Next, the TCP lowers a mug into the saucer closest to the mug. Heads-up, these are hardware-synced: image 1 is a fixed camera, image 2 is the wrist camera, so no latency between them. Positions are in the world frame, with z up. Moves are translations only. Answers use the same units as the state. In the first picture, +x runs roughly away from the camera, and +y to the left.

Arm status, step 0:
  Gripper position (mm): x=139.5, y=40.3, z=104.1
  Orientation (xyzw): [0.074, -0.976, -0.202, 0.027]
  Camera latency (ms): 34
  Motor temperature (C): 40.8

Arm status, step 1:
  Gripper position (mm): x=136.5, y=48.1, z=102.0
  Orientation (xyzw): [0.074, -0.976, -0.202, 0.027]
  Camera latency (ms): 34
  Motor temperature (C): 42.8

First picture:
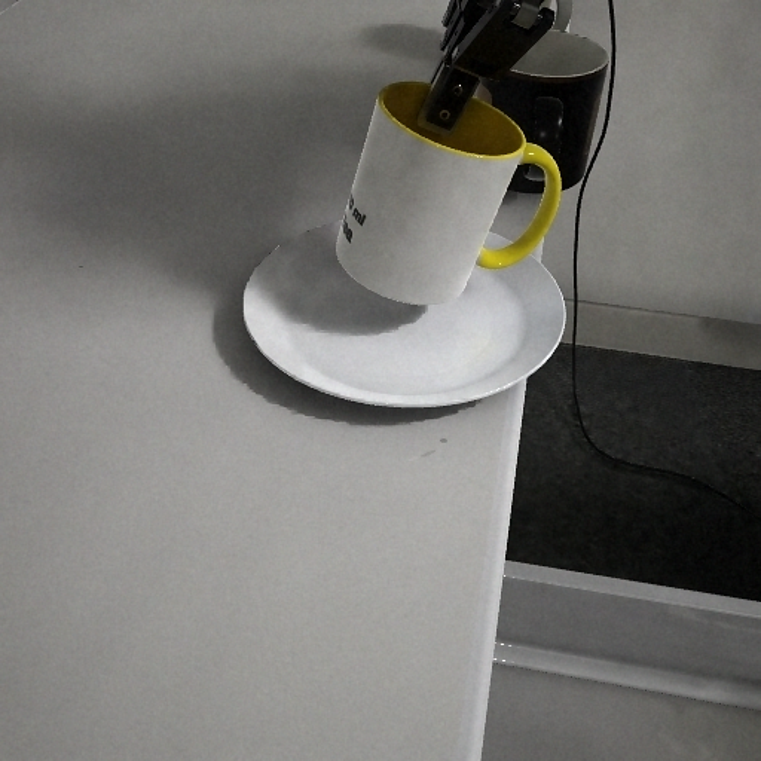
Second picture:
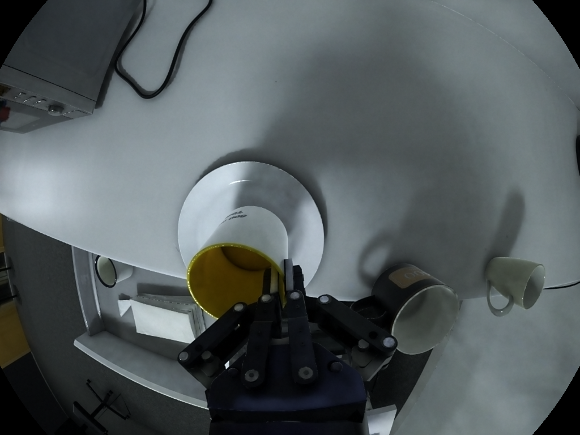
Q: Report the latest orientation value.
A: [0.074, -0.976, -0.202, 0.027]
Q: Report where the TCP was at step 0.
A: x=139.5, y=40.3, z=104.1
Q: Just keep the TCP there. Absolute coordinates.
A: x=136.5, y=48.1, z=102.0
